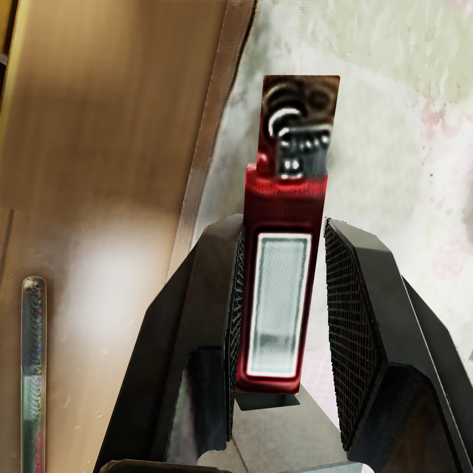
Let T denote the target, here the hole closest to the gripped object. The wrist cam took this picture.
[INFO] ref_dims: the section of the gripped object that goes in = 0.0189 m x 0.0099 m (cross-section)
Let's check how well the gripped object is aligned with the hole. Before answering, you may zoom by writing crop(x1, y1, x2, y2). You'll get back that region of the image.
crop(150, 150, 440, 440)
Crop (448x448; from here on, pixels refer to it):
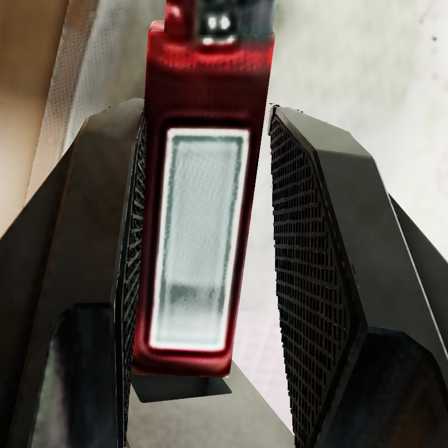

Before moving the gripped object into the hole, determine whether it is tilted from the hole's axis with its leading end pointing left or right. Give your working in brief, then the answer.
Leading end at (179, 362)
50 mm back along its center line: (198, 125)
If it were straight, that would be at (220, 113)
The difference has a component of 19.3 px left
At about 5.85 px/mm, that's 19.3 / 5.85 = 3.3 mm
Its rear end leans asin(3.3 / 50) = 4° that way, so its leading end points right
So: right

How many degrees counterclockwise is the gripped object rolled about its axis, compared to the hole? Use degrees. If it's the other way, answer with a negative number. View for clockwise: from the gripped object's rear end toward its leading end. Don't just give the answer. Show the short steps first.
Across its leading end, its midline runs from (131, 358) to (227, 366)
Matched to the hole, that would run from (134, 372) to (222, 352)
So it's rolled about 23° clockwise
So: -23

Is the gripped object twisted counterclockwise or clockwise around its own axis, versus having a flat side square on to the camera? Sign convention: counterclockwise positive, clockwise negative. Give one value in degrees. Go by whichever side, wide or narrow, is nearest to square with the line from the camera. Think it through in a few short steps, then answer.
Across its leading end, its midline runs from (131, 358) to (227, 366)
Square to the camera, that would run from (132, 356) to (227, 368)
So it's rolled about 3° counterclockwise
So: +3

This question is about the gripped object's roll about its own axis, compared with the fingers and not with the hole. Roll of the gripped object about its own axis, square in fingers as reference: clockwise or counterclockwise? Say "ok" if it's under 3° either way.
ok

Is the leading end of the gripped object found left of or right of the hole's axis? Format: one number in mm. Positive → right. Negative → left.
-0.3

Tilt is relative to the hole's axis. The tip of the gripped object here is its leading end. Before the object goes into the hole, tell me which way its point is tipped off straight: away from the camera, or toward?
Away

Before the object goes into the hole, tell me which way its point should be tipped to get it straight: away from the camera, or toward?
Toward

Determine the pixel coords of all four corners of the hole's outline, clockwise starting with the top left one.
(123, 369), (210, 362), (234, 393), (141, 403)

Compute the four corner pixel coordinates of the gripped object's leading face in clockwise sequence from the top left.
(133, 341), (226, 348), (229, 385), (129, 377)

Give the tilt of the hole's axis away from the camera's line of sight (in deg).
57

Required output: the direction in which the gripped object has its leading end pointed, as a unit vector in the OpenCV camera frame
[-0.03, 0.93, 0.38]

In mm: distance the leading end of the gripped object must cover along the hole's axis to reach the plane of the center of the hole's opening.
4.3 mm

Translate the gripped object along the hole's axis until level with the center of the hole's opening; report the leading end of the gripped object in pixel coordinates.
(176, 381)

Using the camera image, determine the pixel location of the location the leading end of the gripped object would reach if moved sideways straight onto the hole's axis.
(181, 361)
